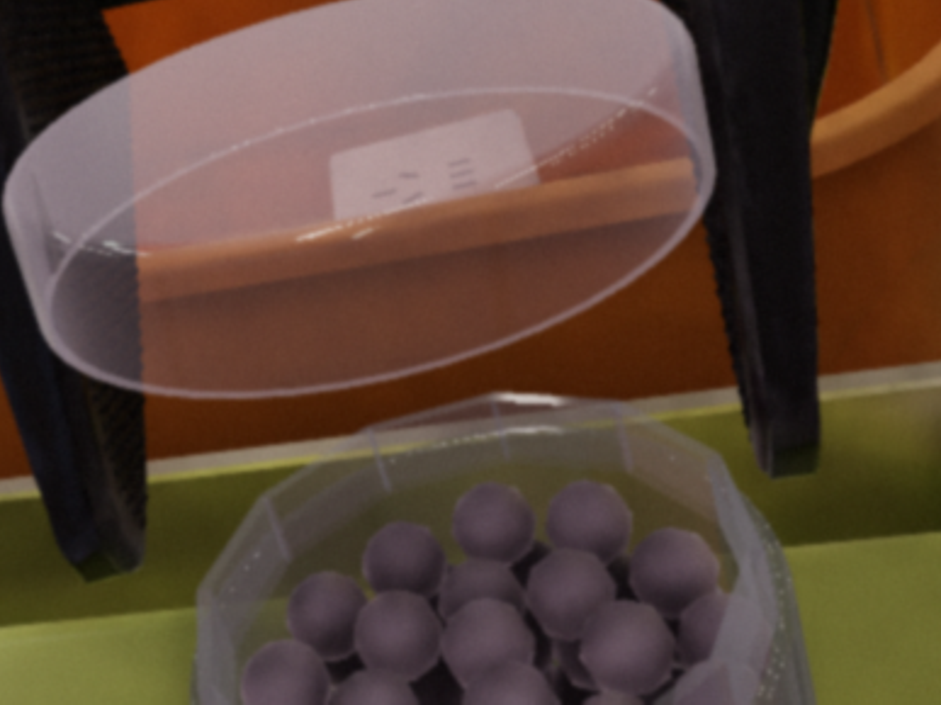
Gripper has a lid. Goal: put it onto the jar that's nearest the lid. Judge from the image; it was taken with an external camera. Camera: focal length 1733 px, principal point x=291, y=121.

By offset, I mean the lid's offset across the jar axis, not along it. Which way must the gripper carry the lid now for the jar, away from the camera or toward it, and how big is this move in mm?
Toward the camera, 7.0 mm.

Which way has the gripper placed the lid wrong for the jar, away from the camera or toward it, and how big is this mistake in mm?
Away from the camera, 7.0 mm.

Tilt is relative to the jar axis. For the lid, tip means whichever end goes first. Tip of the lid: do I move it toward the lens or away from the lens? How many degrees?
Away from the lens, 6°

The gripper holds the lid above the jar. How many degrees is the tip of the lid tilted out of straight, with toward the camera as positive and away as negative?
+6°

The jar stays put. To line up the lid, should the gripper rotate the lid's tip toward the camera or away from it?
Rotate the tip 6° away from the camera.

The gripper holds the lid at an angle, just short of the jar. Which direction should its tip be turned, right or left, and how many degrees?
Right, 2 degrees

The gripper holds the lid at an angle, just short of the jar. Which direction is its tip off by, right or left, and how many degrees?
Left, 2 degrees
